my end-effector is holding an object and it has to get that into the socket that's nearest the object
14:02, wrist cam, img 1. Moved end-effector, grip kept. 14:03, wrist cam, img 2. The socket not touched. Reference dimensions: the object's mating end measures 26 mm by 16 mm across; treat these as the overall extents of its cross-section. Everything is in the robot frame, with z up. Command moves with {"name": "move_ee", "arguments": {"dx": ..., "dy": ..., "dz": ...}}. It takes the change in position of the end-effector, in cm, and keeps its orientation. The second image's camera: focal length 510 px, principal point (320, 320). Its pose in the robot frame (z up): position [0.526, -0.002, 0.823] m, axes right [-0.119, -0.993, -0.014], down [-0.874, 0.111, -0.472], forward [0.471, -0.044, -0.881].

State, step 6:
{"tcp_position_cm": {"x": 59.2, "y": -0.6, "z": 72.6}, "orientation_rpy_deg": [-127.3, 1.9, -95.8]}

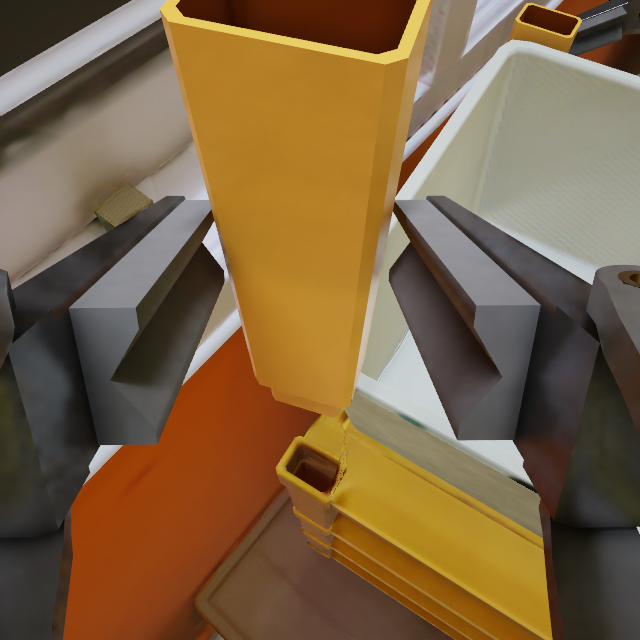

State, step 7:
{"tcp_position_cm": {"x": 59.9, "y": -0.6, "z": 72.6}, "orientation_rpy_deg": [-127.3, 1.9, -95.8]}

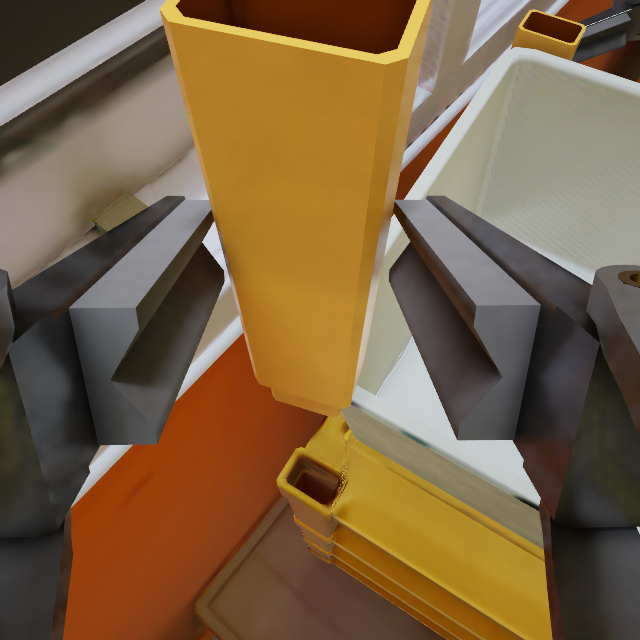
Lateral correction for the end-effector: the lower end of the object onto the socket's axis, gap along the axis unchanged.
{"name": "move_ee", "arguments": {"dx": -1.0, "dy": 0.4, "dz": 0.0}}
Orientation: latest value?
[-127.3, 1.9, -95.8]
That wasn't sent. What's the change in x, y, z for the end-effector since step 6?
{"x": 0.7, "y": 0.0, "z": 0.0}
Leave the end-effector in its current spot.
{"name": "move_ee", "arguments": {"dx": 0.0, "dy": 0.0, "dz": 0.0}}
